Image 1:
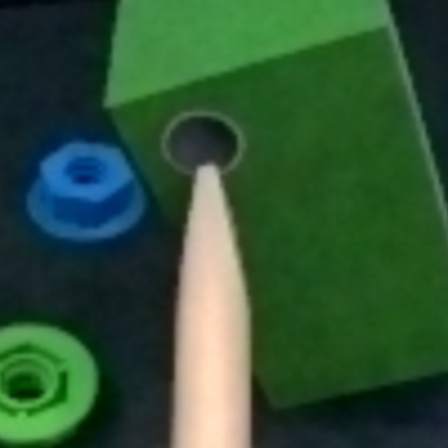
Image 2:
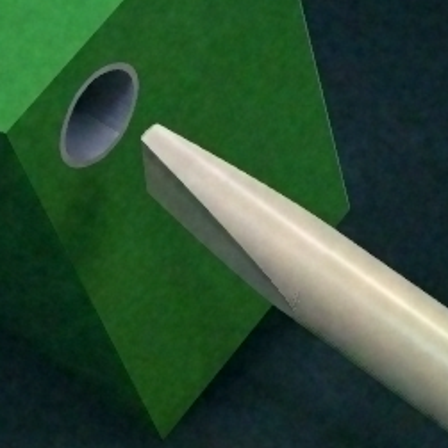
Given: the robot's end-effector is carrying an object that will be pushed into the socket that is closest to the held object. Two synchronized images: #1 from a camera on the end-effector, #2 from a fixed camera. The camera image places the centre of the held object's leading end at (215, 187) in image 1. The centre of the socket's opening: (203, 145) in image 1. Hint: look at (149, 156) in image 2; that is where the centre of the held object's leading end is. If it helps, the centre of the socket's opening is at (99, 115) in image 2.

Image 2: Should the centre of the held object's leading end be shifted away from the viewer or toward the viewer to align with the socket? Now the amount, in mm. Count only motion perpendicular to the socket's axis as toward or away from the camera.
Toward, 5.0 mm

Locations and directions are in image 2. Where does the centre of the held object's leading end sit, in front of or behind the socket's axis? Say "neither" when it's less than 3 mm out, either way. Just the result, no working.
Behind

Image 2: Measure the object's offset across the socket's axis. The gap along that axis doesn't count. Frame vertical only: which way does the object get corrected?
Toward the top

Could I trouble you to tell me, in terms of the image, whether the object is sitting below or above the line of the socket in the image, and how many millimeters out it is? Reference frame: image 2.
Below, 1.2 mm

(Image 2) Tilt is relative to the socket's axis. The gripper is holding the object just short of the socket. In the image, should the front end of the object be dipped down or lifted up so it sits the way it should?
down

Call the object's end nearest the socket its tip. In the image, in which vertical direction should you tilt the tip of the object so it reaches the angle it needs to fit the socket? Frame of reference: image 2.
Down

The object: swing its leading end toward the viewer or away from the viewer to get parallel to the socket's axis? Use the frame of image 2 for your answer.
Away
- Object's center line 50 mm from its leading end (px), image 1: (211, 422)
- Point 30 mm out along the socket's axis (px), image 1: (201, 258)
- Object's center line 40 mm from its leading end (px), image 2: (391, 329)
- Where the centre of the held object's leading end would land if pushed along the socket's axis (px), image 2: (110, 133)
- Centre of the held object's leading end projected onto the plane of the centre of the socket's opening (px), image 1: (215, 163)

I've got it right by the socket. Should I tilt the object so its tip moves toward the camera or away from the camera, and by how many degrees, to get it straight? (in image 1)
Tip away from the camera, 5°

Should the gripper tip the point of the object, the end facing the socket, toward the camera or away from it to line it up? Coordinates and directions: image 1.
Away from it

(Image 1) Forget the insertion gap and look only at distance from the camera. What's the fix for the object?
Move it toward the camera.

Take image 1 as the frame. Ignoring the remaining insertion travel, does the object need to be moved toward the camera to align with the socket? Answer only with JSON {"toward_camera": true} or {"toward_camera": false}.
{"toward_camera": true}
